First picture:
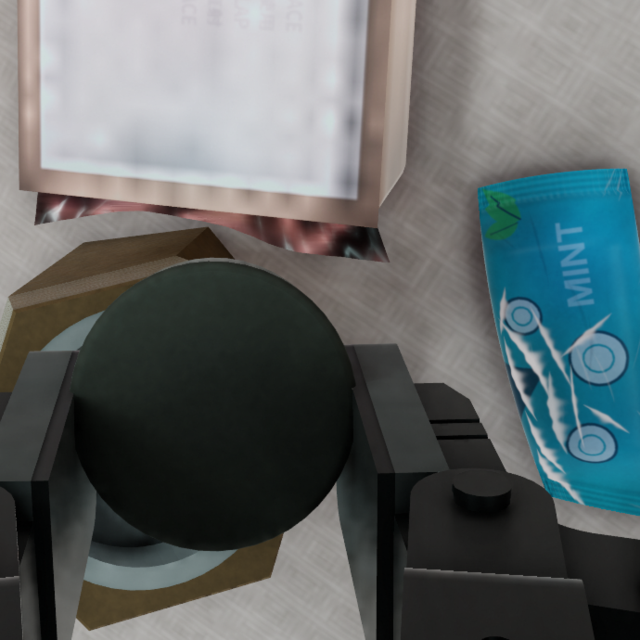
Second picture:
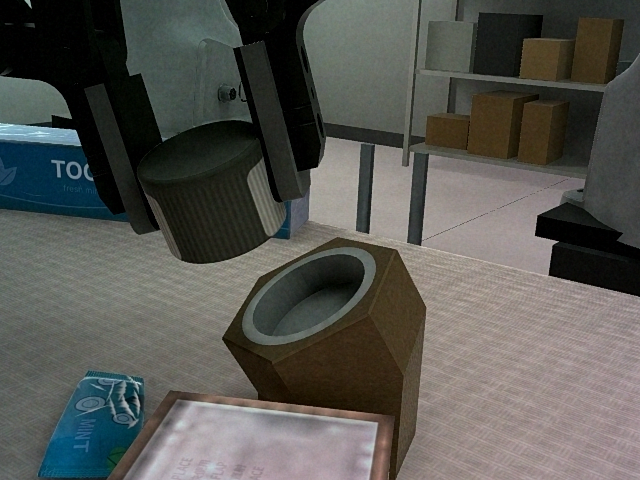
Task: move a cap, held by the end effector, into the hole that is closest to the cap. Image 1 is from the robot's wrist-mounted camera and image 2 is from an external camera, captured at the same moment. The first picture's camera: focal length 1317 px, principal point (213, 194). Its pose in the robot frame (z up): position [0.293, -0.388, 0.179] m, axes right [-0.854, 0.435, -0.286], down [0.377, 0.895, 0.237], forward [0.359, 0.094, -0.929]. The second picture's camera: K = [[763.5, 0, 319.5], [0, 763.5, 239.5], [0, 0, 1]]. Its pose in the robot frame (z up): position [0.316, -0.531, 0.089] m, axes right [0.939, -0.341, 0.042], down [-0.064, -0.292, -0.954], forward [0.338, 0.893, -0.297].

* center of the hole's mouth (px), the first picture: (145, 447)
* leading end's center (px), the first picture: (214, 382)
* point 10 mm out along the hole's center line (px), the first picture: (154, 461)
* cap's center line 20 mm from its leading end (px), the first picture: (213, 403)
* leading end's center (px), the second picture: (228, 229)
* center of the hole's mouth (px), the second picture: (307, 293)
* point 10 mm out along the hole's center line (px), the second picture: (291, 265)
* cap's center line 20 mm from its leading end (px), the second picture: (201, 159)
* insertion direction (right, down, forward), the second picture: [0.44, 0.79, 0.43]
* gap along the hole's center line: 33.6 mm
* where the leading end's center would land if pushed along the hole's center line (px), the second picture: (290, 328)
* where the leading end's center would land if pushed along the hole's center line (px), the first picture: (171, 347)
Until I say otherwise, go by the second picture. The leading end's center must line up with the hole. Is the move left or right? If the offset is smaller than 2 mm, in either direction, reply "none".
right
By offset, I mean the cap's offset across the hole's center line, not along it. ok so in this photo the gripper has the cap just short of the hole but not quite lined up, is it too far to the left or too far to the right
too far to the left
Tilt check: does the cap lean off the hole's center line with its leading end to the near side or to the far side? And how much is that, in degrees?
far side, 6.6°
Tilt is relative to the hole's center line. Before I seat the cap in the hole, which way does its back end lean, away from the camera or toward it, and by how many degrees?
Toward the camera, by 6.6 degrees.
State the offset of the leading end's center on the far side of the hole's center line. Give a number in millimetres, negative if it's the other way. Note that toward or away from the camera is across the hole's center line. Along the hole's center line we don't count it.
-12.0
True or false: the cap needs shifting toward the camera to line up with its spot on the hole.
False
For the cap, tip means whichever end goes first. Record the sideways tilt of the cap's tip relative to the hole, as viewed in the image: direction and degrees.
Left, 9.6°
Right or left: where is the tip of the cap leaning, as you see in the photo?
left
